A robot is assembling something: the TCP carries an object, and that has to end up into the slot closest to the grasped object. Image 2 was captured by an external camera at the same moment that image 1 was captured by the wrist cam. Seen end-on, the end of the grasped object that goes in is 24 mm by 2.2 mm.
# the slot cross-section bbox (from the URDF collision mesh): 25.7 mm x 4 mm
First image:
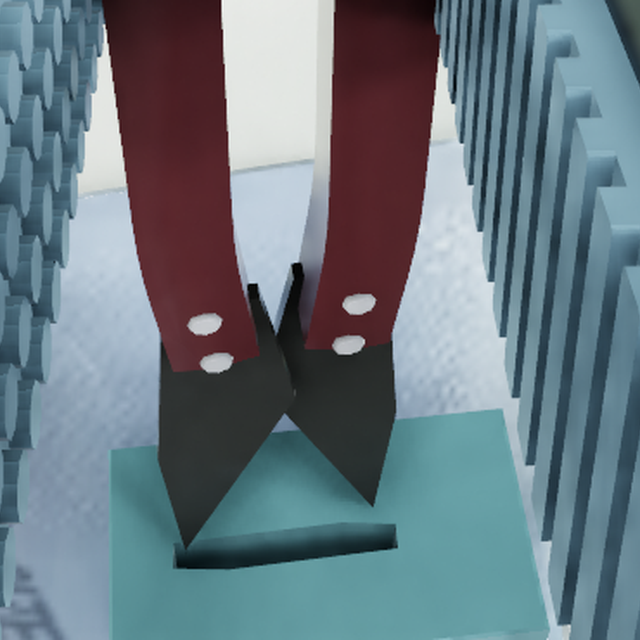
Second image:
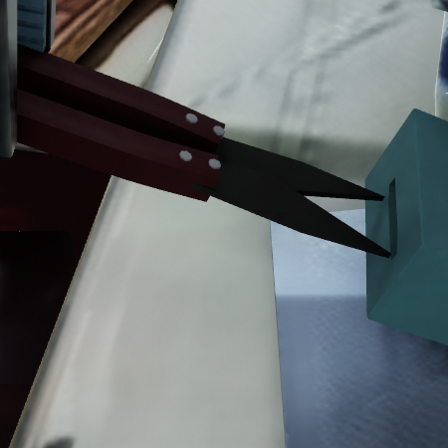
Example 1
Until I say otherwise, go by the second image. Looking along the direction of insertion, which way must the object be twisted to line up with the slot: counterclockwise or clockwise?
clockwise

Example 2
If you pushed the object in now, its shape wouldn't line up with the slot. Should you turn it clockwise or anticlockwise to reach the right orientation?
Turn it clockwise.

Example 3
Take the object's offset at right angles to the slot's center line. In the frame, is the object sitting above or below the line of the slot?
Below

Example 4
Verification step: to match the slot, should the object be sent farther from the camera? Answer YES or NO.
NO

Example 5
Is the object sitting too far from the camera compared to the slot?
Yes
